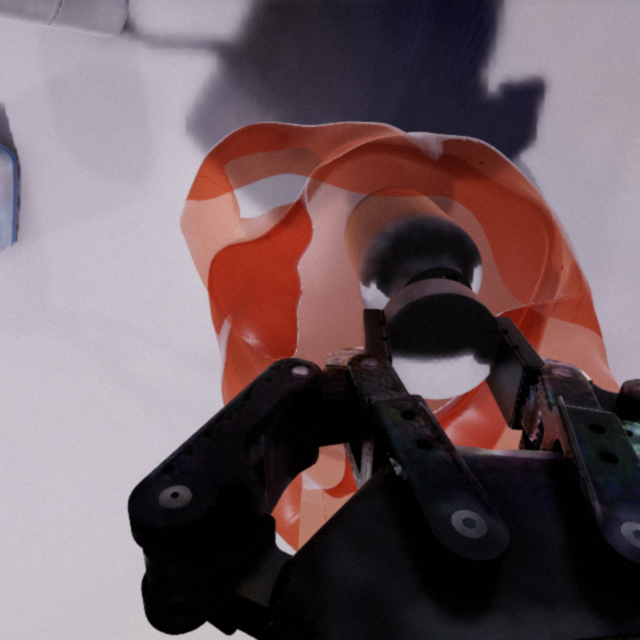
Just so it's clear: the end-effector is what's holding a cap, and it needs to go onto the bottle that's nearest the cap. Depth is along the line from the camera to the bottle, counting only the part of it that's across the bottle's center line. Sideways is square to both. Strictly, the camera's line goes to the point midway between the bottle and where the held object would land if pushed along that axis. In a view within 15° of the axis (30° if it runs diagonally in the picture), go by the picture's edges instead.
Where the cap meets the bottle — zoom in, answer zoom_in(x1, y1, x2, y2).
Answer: zoom_in(300, 180, 540, 420)
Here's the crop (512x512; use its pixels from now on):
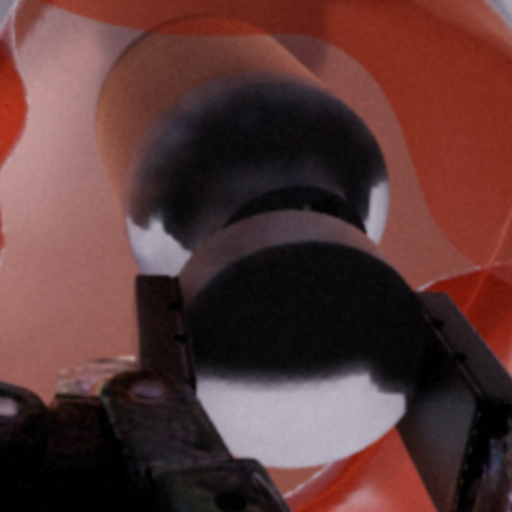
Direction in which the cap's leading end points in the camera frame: [0.04, -0.39, 0.92]
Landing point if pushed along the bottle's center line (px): (245, 255)
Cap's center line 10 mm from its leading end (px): (293, 348)
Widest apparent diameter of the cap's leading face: 241 px
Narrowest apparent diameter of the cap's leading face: 211 px
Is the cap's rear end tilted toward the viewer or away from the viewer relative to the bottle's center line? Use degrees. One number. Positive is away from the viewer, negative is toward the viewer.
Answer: -7
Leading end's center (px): (282, 322)
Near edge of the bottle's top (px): (251, 199)
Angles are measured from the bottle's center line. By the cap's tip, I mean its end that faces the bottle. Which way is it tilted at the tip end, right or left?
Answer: right
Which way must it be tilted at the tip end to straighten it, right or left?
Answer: left
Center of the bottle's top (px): (289, 261)
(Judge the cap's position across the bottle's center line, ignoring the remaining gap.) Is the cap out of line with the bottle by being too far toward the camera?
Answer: Yes
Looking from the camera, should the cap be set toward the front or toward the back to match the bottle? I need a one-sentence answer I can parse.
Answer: It should be set toward the back.
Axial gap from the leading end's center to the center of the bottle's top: 26 mm
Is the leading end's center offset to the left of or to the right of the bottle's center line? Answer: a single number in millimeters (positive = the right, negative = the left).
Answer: -6
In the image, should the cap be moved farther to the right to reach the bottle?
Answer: Yes
